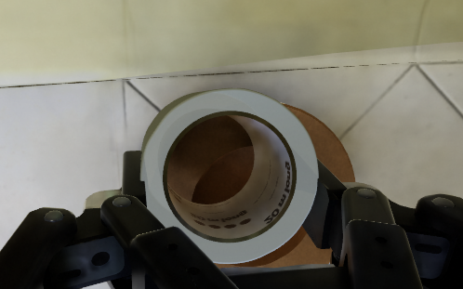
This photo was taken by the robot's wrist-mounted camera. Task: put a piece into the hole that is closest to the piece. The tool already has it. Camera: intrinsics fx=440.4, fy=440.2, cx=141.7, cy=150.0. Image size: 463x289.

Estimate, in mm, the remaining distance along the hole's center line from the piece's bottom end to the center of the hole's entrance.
5.8 mm
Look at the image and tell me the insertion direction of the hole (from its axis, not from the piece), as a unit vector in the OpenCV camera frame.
[-0.08, -0.22, 0.97]
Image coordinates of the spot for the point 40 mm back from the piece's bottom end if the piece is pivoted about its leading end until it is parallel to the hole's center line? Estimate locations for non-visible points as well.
(234, 187)
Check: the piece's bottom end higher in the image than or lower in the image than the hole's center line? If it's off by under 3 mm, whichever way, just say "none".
Higher
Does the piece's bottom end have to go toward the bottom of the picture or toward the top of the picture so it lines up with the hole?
Down
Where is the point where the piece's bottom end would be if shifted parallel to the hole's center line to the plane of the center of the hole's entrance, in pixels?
(204, 155)
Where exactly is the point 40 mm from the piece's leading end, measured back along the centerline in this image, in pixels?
(225, 174)
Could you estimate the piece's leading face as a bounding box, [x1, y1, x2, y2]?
[140, 91, 274, 223]
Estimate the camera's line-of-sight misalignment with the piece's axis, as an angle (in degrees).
11°
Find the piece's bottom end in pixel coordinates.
(207, 158)
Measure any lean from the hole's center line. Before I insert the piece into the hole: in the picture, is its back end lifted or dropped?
Lifted
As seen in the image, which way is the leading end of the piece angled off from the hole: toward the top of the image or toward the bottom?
bottom
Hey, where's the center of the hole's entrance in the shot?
(253, 208)
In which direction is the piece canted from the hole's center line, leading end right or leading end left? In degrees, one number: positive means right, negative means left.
+5
